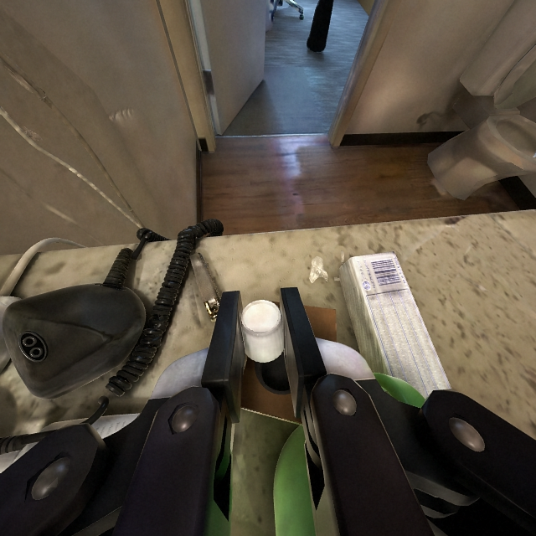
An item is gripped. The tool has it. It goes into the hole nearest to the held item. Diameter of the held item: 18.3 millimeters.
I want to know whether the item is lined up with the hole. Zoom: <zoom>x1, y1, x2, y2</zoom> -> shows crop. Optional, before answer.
<zoom>190, 280, 330, 420</zoom>
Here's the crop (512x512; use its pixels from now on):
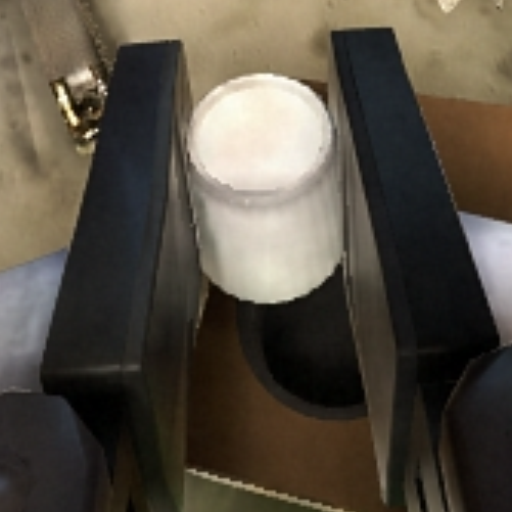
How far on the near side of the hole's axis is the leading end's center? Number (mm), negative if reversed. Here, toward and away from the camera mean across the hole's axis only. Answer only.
-9.2
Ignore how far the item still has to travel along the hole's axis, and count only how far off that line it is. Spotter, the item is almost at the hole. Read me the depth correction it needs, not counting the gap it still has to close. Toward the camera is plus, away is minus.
+9.2 mm
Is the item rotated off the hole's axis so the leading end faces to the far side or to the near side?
Near side
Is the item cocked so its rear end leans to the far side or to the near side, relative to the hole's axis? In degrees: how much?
Far side, 5°
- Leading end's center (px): (269, 226)
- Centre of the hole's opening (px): (332, 306)
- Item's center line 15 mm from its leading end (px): (262, 156)
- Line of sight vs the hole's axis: 14°
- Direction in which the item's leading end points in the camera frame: [0.03, 0.74, 0.67]
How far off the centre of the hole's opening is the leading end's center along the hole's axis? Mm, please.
Unclear from nearly end-on: probably 4 to 15 mm. A look from the side would settle it.
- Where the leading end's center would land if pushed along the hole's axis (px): (275, 243)
